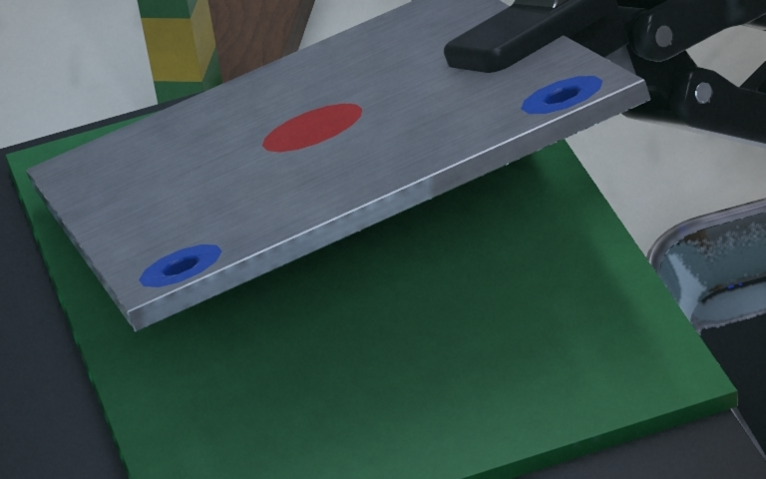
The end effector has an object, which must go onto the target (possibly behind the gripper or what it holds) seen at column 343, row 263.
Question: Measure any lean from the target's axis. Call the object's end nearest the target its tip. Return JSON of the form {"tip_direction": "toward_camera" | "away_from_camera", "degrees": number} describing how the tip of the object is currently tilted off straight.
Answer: {"tip_direction": "toward_camera", "degrees": 18}

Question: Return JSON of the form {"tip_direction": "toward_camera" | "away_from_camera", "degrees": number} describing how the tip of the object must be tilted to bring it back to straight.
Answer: {"tip_direction": "away_from_camera", "degrees": 18}

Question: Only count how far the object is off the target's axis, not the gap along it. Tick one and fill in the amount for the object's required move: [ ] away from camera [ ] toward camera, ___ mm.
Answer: Toward camera, 2.5 mm

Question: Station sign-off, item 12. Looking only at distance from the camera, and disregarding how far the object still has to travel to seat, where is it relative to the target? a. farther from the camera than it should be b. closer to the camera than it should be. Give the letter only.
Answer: a

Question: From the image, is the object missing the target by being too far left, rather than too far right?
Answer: Yes

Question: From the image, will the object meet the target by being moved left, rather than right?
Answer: No

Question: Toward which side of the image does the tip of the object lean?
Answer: Right

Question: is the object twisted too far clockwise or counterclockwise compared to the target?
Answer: counterclockwise
